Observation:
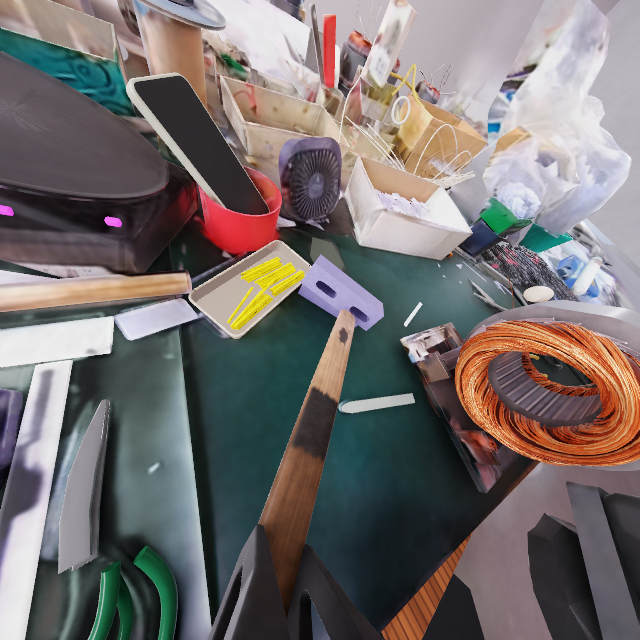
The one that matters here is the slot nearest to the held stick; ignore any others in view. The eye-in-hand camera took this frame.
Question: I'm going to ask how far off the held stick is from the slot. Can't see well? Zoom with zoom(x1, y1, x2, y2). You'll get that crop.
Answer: zoom(300, 280, 400, 380)
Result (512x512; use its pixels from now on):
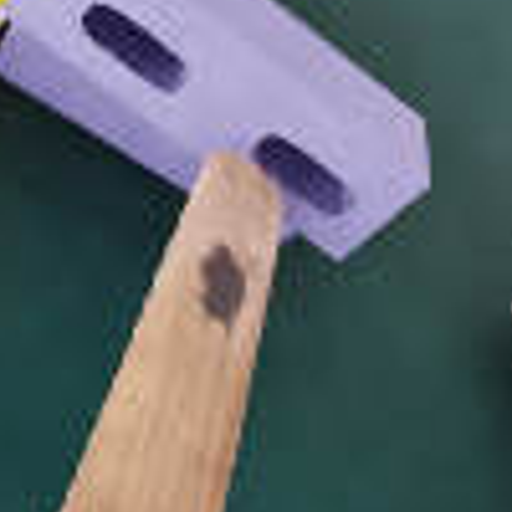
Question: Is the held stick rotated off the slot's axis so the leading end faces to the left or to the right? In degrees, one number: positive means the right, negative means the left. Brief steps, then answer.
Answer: Leading end at [251, 165]
50 mm back along its center line: [202, 323]
If it were straight, that would be at [225, 301]
The difference has a component of 20.3 px to the left
At about 5.19 px/mm, that's 20.3 / 5.19 = 3.9 mm
Its rear end leans asin(3.9 / 50) = 4° that way, so its leading end points to the right
So: 4
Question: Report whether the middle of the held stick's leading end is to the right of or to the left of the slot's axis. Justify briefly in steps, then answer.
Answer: Leading end at [251, 165], slot at [305, 176]
Gap along the axis ≈ 0.6 mm
Pushed straight in, it lands at [251, 164]
Its miss has a component of 55.2 px to the left
Scale that way ≈ 4.4 px/mm
Offset = 55.2 / 4.4 = 12.5 mm
So: Left
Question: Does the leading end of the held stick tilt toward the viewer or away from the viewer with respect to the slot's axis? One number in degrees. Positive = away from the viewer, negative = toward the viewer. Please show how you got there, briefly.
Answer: If it were straight, the held stick would be seen about 32° from end-on
It's seen about 40° from end-on
Its rear end leans 40 - 32 = 8° away from the viewer, so its leading end points toward the viewer
So: -8
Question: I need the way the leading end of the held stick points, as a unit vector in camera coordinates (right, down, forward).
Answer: [0.29, -0.65, 0.71]
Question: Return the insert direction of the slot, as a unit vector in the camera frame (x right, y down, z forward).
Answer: [0.21, -0.55, 0.81]
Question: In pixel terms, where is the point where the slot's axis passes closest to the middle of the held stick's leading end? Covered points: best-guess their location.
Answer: [305, 178]
